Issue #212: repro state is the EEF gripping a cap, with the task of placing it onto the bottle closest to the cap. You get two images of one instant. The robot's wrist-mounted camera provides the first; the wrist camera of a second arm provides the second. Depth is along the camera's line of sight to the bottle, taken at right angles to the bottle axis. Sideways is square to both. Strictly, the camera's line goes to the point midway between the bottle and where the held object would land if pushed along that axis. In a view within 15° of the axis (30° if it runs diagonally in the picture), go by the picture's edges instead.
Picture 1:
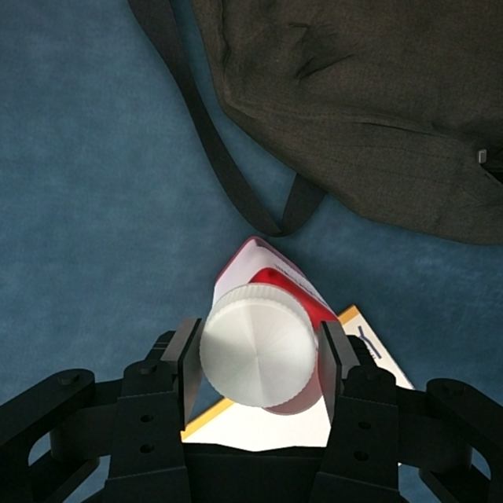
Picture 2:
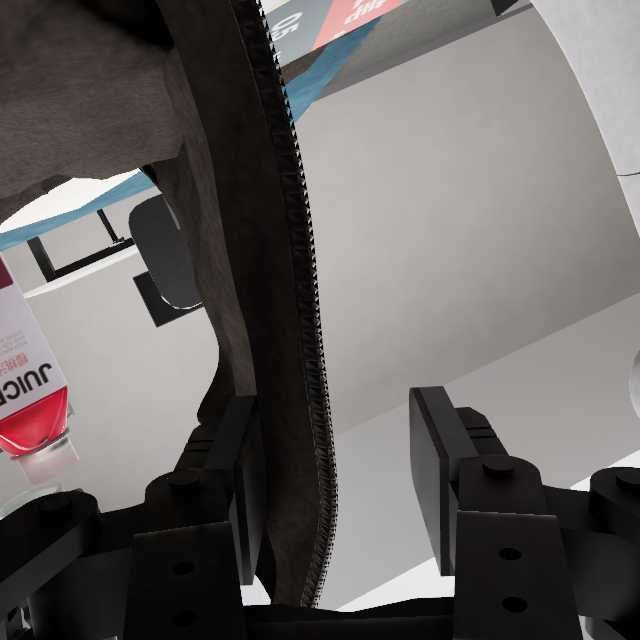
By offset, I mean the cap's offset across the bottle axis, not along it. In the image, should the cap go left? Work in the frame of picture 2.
No

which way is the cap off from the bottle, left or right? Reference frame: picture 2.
left

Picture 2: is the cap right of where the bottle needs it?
no

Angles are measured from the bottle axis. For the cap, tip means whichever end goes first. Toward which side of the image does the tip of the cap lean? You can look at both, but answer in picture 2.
Right

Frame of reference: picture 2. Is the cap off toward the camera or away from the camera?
toward the camera

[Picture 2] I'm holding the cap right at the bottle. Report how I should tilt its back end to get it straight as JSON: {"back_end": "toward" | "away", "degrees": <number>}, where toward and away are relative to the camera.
{"back_end": "toward", "degrees": 5}

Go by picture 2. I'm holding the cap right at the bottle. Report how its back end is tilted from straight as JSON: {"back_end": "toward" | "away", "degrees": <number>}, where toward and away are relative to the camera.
{"back_end": "away", "degrees": 5}
